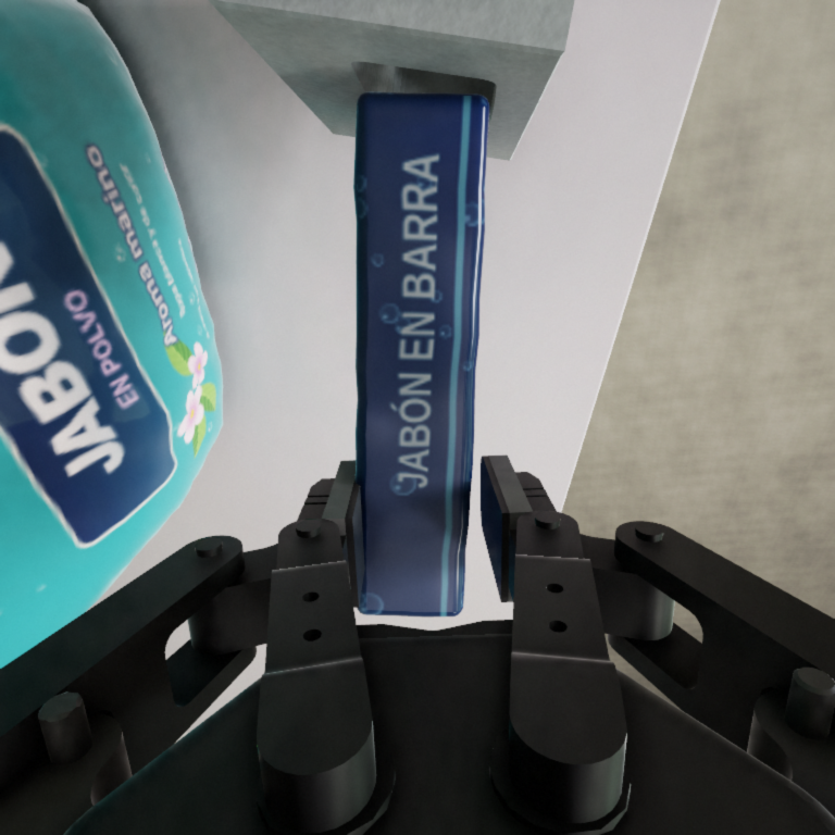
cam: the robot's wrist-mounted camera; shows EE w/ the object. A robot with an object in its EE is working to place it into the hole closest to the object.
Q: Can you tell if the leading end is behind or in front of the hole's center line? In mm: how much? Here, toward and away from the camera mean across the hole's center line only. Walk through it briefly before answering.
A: Leading end at [421, 122], hole at [431, 113]
Gap along the axis ≈ 2.7 mm
Pushed straight in, it lands at [423, 110]
Its miss has a component of 0.8 px toward the viewer
Scale that way ≈ 0.96 px/mm
Offset = 0.8 / 0.96 = 0.8 mm
Answer: In front, 0.8 mm
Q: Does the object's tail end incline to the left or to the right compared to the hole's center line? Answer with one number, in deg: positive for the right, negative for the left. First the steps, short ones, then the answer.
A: Leading end at [421, 122]
50 mm back along its center line: [416, 321]
If it were straight, that would be at [394, 319]
The difference has a component of 22.1 px to the right
At about 3.63 px/mm, that's 22.1 / 3.63 = 6.1 mm
Its tail end leans asin(6.1 / 50) = 7° that way, so its leading end points to the left
Answer: 7
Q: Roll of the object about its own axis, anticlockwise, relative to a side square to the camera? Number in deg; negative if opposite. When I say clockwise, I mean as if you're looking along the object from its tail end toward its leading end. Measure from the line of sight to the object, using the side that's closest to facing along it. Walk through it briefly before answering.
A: Across its leading end, its midline runs from [368, 120] to [475, 124]
Square to the camera, that would run from [368, 121] to [475, 124]
So it's rolled about 0°
Answer: 0
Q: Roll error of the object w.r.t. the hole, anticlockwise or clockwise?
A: Clockwise
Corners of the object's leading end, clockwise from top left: [356, 85], [490, 89], [464, 147], [376, 144]
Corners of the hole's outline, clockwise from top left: [348, 59], [499, 81], [484, 147], [386, 133]
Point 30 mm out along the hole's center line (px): [413, 235]
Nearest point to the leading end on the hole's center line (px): [429, 124]
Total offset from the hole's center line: 2.1 mm
